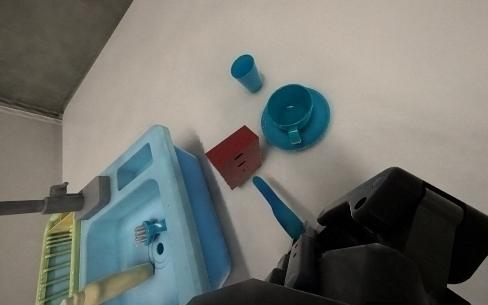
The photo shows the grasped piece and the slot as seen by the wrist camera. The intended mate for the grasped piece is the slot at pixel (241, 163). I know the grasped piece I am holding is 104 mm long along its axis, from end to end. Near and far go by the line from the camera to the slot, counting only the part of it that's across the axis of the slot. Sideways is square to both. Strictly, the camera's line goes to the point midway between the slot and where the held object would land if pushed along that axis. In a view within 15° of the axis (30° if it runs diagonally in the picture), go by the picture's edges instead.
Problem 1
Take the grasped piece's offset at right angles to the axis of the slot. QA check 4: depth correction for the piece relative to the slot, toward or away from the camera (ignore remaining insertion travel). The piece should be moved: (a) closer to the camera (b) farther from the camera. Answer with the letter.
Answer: a
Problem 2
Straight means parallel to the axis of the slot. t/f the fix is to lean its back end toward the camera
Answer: false
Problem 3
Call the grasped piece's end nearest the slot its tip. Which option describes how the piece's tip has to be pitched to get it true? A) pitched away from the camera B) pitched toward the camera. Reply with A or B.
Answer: B
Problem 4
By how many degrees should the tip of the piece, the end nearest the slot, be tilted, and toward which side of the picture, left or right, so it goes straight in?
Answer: 2° to the left
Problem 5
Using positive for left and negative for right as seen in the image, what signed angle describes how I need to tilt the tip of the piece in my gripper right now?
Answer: 2°
